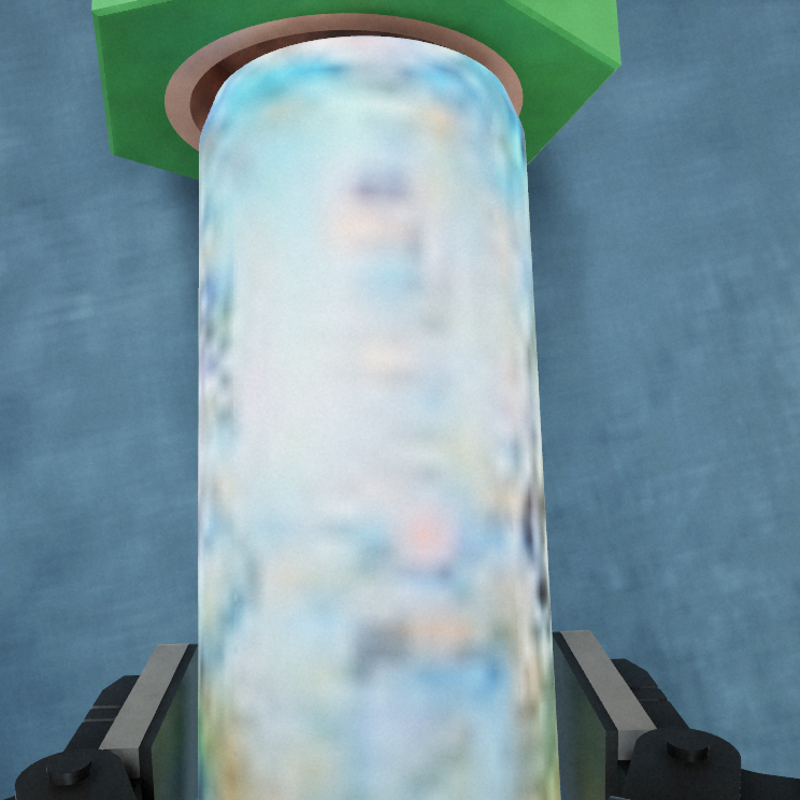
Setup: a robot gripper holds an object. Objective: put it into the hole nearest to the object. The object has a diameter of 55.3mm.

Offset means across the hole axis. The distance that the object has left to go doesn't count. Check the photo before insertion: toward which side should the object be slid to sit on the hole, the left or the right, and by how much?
The left, 3 mm

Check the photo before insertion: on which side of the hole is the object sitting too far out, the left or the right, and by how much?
The right, 3 mm

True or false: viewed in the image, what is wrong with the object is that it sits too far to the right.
True

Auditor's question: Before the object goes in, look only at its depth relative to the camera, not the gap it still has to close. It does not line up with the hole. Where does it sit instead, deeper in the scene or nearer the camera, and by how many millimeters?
Nearer the camera, 9 mm

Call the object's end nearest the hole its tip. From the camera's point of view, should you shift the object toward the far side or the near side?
The far side
